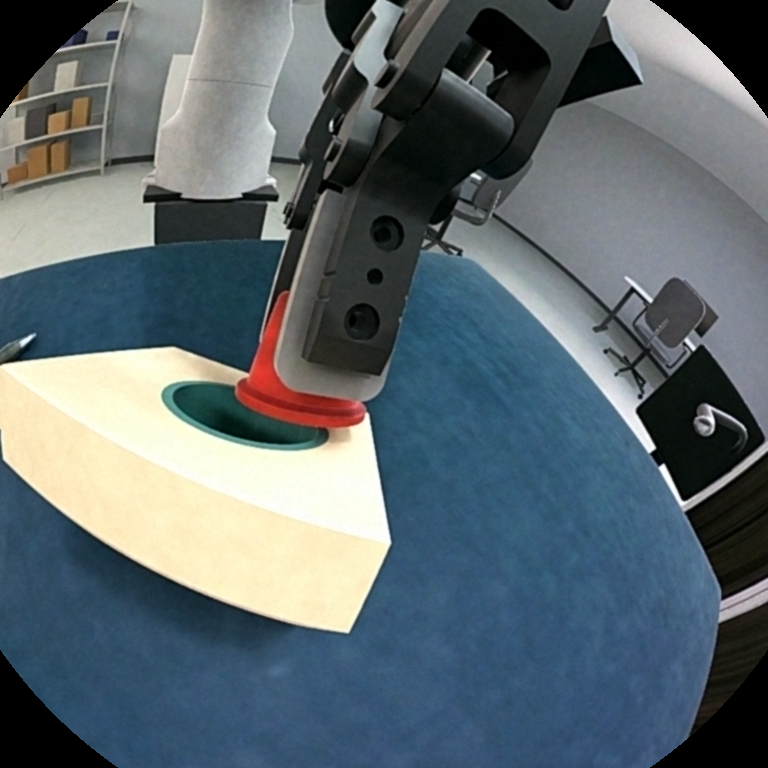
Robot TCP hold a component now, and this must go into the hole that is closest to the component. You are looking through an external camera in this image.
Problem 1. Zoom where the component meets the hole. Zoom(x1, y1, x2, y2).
zoom(120, 280, 480, 640)
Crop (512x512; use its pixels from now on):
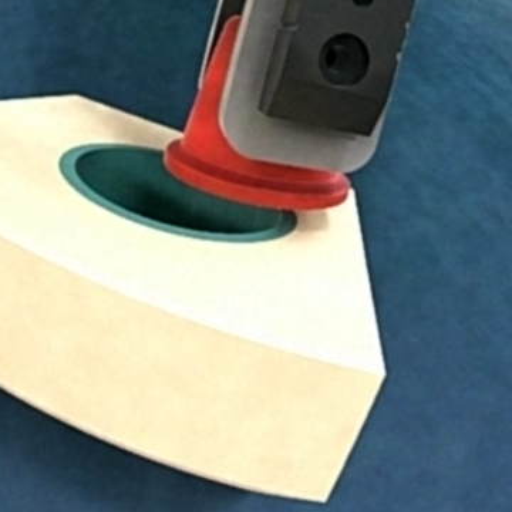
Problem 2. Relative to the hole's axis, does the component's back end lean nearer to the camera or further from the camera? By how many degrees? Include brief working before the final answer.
If it were straight, the component would be seen about 76° from end-on
It's seen about 75° from end-on
Its back end leans 76 - 75 = 1° nearer to the camera, so its leading end points further from the camera
Final answer: Nearer, 1°
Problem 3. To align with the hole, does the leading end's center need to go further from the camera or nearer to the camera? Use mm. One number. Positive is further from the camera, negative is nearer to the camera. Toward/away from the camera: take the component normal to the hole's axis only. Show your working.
Leading end at [256, 175], hole at [179, 184]
Gap along the axis ≈ 4.7 mm
Pushed straight in, it lands at [249, 199]
Its miss has a component of 4.7 px further from the camera
Scale that way ≈ 1.67 px/mm
Offset = 4.7 / 1.67 = 2.8 mm
Final answer: -2.8
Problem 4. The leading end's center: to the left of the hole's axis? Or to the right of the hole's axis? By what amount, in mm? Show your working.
Leading end at [256, 175], hole at [179, 184]
Gap along the axis ≈ 4.7 mm
Pushed straight in, it lands at [249, 199]
Its miss has a component of 71.2 px to the right
Scale that way ≈ 5.59 px/mm
Offset = 71.2 / 5.59 = 12.7 mm
Final answer: Right, 12.7 mm
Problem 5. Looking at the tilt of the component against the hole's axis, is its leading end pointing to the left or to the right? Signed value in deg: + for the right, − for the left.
5
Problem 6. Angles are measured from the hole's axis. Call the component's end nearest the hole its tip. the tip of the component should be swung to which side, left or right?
left
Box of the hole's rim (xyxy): [74, 147, 282, 234]
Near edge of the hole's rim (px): [159, 222]
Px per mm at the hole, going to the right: 5.6
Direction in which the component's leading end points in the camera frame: [-0.25, 0.96, 0.14]
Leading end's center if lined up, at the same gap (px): [186, 159]
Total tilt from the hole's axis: 5°
